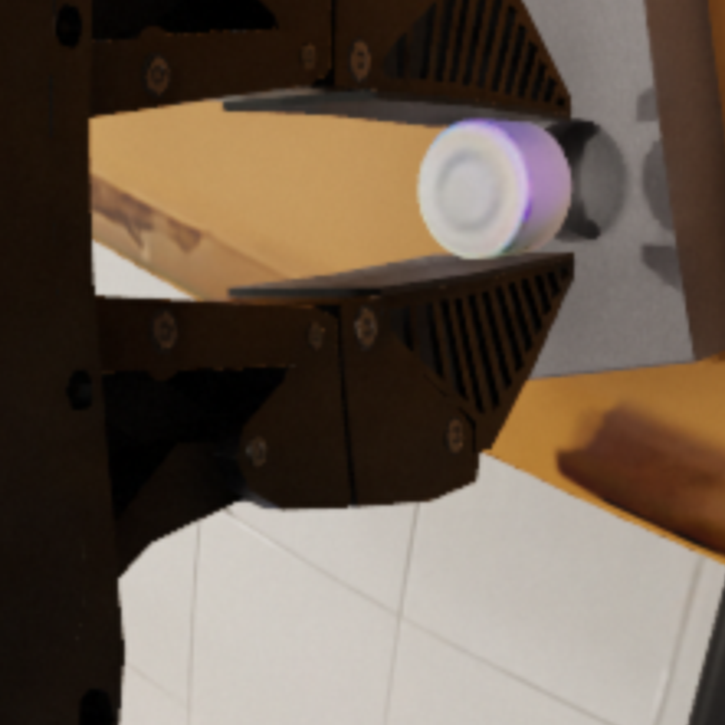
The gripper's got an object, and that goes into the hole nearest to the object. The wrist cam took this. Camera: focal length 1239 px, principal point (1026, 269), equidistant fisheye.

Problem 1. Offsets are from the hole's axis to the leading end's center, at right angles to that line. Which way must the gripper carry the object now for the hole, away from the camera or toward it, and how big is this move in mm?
Away from the camera, 3 mm.
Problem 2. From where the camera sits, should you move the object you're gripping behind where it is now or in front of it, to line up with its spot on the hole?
Behind
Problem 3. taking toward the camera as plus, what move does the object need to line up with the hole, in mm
-3 mm
